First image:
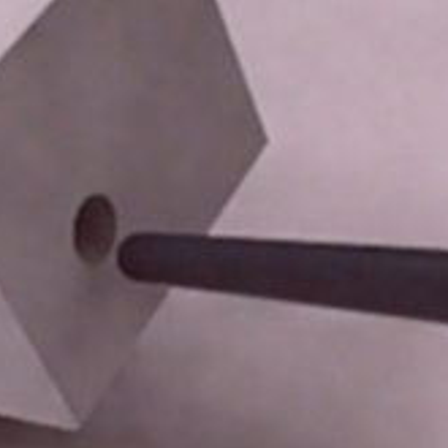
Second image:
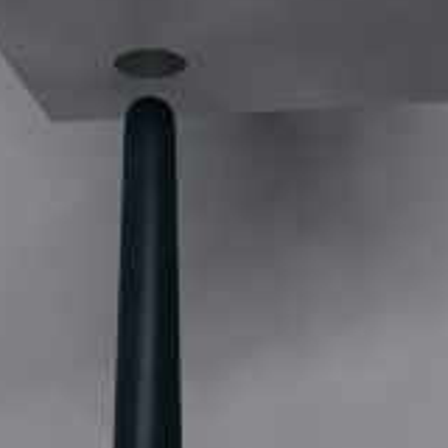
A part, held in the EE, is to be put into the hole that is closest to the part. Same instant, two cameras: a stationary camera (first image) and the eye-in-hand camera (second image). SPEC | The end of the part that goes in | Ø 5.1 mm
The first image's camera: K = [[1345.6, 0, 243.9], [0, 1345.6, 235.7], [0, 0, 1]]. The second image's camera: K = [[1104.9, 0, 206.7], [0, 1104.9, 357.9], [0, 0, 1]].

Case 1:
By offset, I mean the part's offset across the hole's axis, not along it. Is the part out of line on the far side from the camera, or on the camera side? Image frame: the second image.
On the far side from the camera, 2.5 mm.
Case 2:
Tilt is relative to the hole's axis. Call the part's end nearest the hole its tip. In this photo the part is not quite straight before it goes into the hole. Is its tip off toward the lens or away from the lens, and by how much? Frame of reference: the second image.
Away from the lens, 2°
